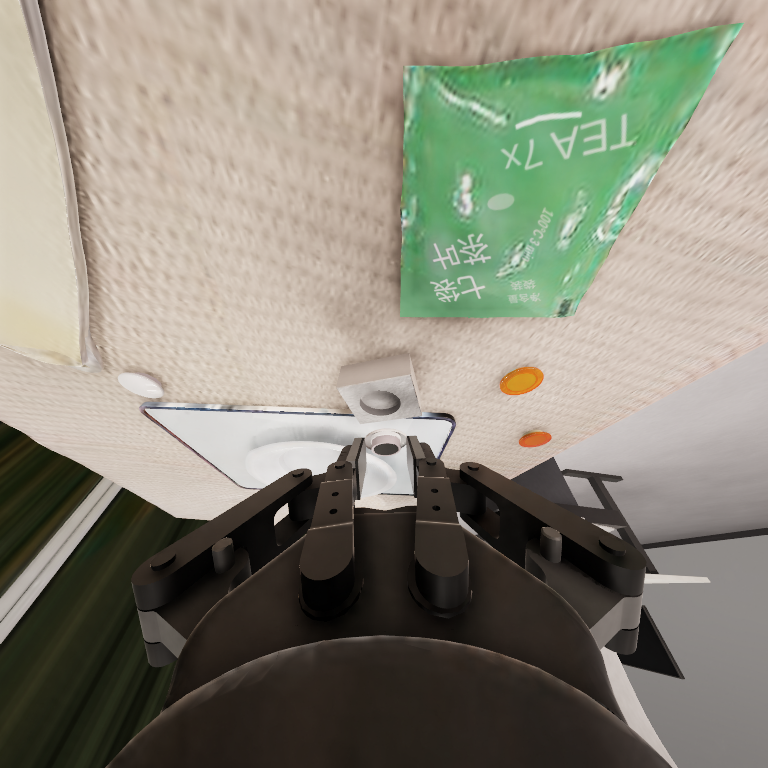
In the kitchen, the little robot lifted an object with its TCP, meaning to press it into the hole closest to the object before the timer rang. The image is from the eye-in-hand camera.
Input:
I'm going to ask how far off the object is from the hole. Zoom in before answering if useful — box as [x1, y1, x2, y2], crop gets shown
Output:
[340, 360, 450, 470]
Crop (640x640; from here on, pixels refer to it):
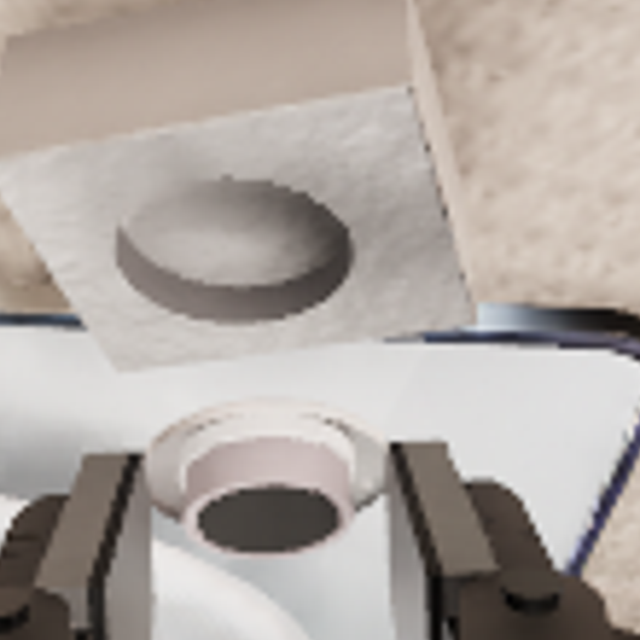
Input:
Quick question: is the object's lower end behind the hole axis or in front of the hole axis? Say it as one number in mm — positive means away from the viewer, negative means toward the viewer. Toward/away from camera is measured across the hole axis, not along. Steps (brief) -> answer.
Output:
Leading end at (264,436), hole at (233,256)
Gap along the axis ≈ 22.6 mm
Pushed straight in, it lands at (268,282)
Its miss has a component of 25.0 px away from the viewer
Scale that way ≈ 4.71 px/mm
Offset = 25.0 / 4.71 = 5.3 mm
Final answer: 5.3
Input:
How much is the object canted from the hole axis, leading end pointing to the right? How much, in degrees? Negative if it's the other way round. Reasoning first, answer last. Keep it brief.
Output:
Leading end at (264,436)
10 mm back along its center line: (268,515)
If it were straight, that would be at (262,515)
The difference has a component of 5.8 px to the right
At about 8.84 px/mm, that's 5.8 / 8.84 = 0.7 mm
Its tail end leans asin(0.7 / 10) = 4° that way, so its leading end points to the left
Final answer: -4
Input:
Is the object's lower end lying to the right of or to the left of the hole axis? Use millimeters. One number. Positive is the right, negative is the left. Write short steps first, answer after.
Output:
Leading end at (264,436), hole at (233,256)
Gap along the axis ≈ 22.6 mm
Pushed straight in, it lands at (268,282)
Its miss has a component of 36.0 px to the right
Scale that way ≈ 7.77 px/mm
Offset = 36.0 / 7.77 = 4.6 mm
Final answer: 4.6
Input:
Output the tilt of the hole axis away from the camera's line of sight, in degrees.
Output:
52
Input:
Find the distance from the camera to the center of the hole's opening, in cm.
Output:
16.6 cm
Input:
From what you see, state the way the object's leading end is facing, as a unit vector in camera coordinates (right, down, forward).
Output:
[-0.04, -0.73, 0.68]
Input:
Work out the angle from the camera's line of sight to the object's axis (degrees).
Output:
60
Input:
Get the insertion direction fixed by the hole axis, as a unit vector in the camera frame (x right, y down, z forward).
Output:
[0.03, -0.73, 0.68]
